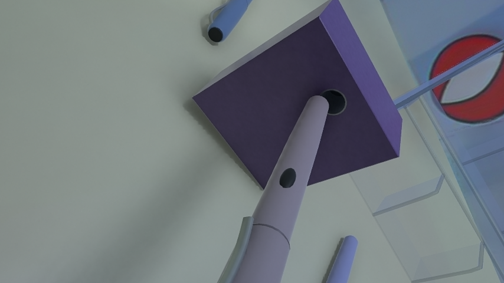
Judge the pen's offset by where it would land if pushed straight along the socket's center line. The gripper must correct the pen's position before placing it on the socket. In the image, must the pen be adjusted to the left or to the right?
To the right

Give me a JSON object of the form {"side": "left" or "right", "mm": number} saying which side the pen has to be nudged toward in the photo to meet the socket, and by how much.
{"side": "right", "mm": 5.3}

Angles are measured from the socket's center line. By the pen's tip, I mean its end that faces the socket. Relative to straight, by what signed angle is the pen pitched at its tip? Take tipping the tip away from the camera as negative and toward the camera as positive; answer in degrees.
-4°

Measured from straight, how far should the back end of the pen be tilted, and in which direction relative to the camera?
4°, away from the camera

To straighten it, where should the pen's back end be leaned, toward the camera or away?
It should be leaned away from the camera.

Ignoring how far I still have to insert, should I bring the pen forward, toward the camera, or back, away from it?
I should bring it forward.

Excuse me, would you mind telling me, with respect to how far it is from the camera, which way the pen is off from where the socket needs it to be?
Too far from the camera

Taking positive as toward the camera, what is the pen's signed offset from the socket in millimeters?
-1.8 mm

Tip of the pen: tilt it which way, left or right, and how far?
2° to the right

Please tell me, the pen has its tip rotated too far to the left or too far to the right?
Too far to the left.
